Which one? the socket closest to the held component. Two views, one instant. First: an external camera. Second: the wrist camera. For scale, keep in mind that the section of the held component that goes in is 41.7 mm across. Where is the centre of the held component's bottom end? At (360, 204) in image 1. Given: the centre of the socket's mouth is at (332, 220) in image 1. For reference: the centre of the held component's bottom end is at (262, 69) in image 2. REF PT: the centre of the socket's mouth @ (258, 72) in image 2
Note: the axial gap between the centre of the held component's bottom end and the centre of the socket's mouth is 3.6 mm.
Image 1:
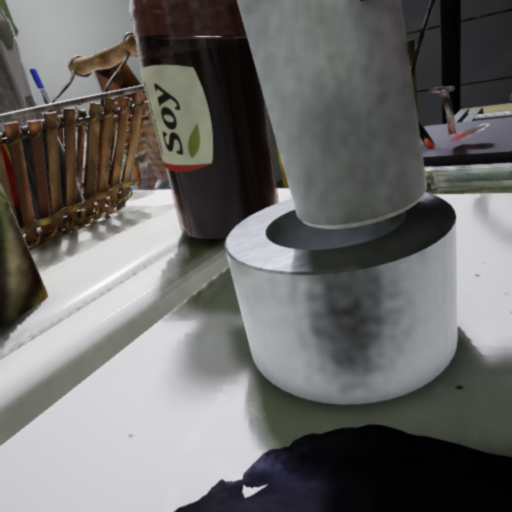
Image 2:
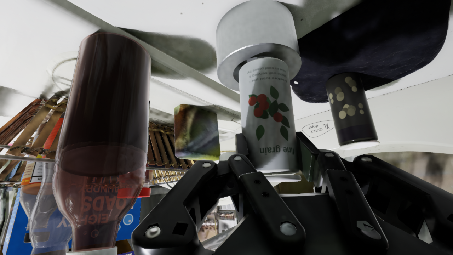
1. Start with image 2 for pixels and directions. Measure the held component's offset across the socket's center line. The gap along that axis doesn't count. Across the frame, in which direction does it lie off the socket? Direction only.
right
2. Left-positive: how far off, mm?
-4 mm
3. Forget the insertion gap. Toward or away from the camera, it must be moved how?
Away from the camera
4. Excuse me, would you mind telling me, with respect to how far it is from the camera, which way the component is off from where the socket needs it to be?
Too near the camera
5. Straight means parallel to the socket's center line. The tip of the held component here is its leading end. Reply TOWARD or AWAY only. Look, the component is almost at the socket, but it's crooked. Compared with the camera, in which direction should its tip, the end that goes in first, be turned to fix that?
AWAY
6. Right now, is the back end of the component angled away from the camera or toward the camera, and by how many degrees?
Away from the camera, 5 degrees
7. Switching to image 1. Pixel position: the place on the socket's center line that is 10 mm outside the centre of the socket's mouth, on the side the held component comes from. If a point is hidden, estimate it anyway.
(328, 191)
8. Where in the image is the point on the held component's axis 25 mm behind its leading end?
(344, 129)
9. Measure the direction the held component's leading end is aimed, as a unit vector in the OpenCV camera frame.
[0.30, 0.87, 0.38]
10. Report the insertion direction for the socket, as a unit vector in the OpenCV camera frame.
[0.20, 0.90, 0.39]
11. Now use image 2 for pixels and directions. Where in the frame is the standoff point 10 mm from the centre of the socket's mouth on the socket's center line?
(259, 82)
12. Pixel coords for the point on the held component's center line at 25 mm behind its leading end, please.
(264, 97)
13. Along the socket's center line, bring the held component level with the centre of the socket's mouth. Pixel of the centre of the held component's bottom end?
(262, 66)
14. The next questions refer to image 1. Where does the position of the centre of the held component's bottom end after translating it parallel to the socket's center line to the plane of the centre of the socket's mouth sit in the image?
(361, 214)
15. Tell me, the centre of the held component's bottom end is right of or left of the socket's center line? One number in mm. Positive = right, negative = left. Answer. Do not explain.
10
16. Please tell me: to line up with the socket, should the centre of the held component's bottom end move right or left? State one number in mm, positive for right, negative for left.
-10
